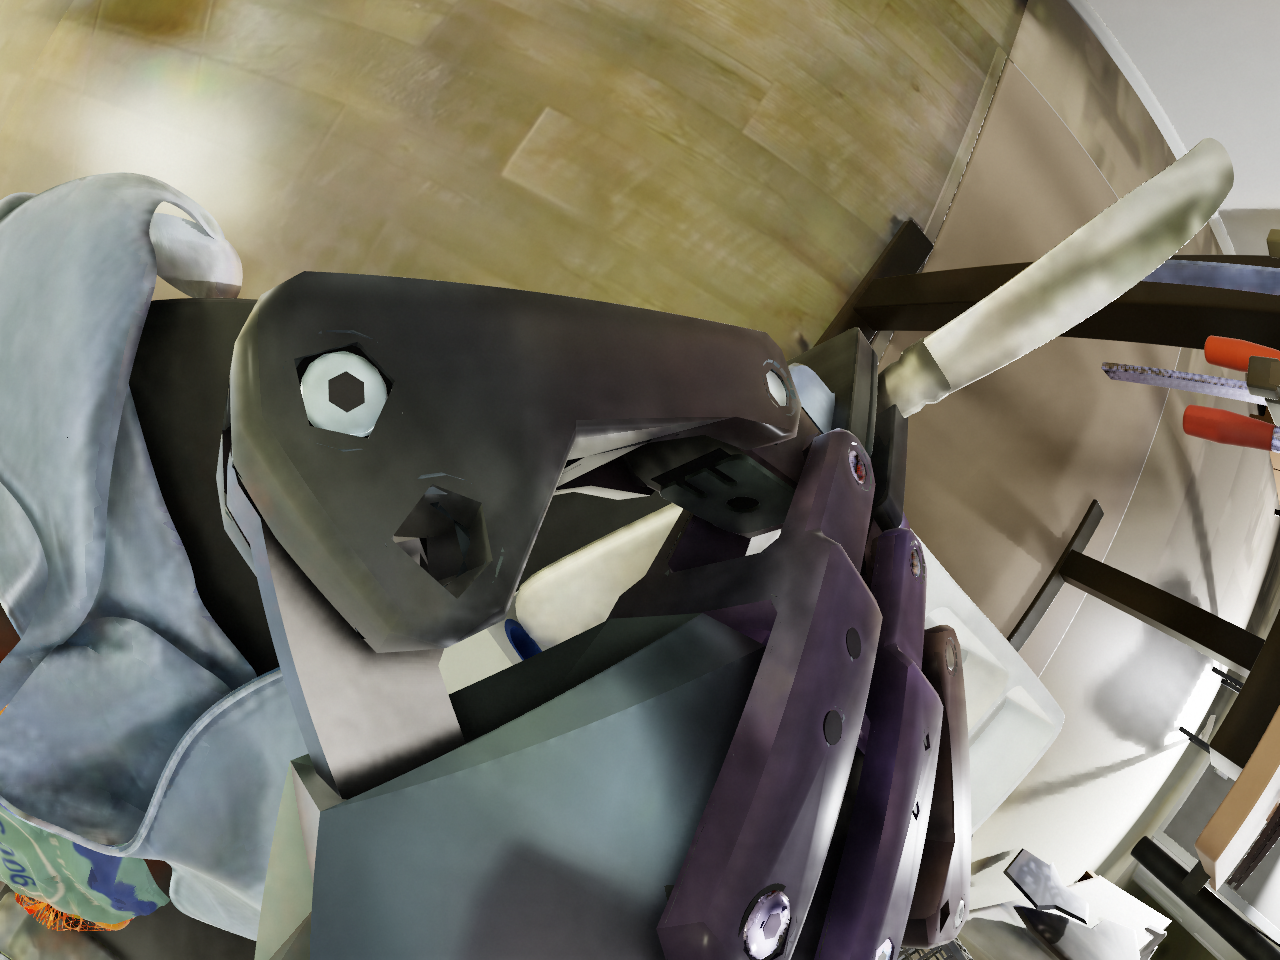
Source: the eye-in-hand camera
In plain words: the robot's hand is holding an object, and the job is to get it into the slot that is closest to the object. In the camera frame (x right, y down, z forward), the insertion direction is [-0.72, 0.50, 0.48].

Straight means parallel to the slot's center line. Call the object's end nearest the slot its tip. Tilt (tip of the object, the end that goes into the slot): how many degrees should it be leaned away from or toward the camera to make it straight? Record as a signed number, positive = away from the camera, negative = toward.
6.8°

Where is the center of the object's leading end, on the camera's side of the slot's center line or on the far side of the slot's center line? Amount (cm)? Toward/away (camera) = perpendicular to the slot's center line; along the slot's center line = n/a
Camera's side, 0.01 cm

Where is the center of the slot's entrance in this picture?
(535, 660)

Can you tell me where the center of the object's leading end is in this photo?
(524, 627)

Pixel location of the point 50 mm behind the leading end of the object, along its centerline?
(673, 539)

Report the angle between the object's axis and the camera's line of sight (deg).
50.2°

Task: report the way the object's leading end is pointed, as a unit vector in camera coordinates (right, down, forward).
[-0.77, 0.52, 0.37]

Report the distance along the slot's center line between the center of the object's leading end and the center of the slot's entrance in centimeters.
0.25 cm

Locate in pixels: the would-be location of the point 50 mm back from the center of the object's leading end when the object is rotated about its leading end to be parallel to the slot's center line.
(664, 546)

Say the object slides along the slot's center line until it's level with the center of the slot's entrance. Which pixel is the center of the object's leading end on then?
(519, 630)

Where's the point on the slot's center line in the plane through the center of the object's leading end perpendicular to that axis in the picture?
(541, 657)

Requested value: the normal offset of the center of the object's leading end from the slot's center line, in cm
0.93 cm
